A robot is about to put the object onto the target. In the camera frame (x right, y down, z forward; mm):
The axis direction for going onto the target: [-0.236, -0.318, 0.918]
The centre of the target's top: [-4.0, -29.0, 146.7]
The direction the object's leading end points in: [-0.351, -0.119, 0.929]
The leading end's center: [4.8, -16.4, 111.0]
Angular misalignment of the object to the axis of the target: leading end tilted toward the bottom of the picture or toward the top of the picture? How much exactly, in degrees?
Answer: 11° down

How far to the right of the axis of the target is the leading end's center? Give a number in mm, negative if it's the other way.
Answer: -0.4

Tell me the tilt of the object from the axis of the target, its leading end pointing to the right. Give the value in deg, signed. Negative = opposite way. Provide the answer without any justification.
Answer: -7
